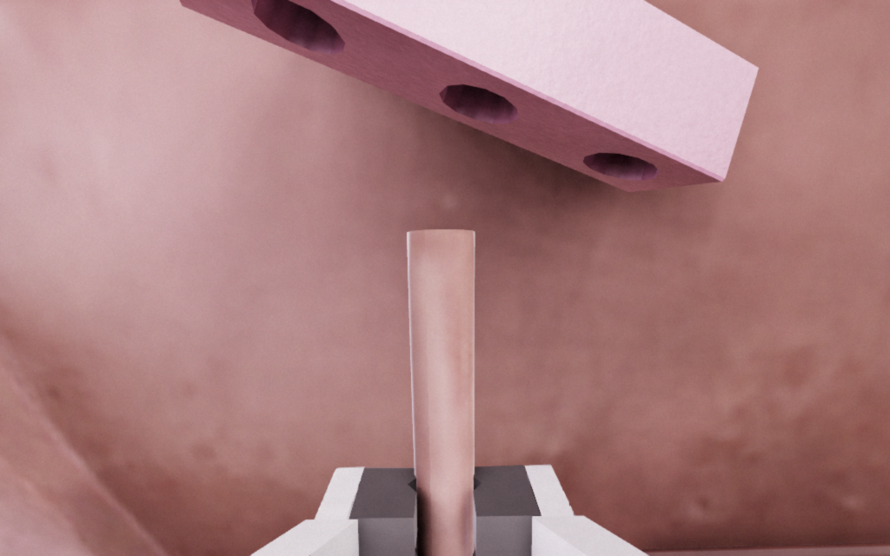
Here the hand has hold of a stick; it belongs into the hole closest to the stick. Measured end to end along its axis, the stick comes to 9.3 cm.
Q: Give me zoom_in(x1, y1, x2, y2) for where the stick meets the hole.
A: zoom_in(150, 0, 700, 550)
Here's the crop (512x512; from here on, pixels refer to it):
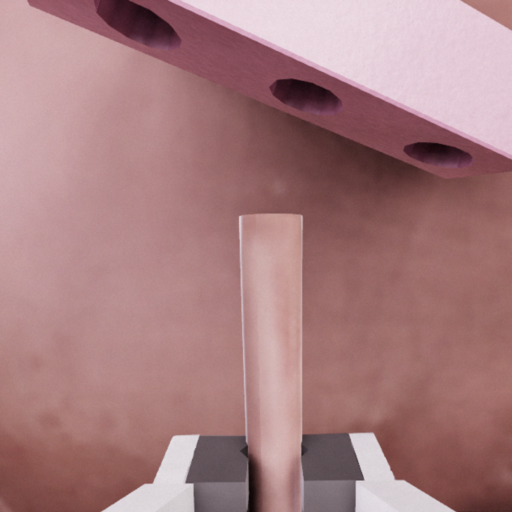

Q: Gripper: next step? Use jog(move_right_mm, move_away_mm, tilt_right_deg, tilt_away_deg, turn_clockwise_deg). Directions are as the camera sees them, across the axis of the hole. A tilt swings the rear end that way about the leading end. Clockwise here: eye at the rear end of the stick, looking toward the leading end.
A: jog(0.0, -3.3, -17, 0, 0)
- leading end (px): (270, 216)
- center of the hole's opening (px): (306, 98)
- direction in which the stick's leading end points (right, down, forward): [-0.01, -1.00, -0.02]
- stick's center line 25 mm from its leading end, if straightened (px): (232, 344)
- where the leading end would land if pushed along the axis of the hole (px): (304, 104)
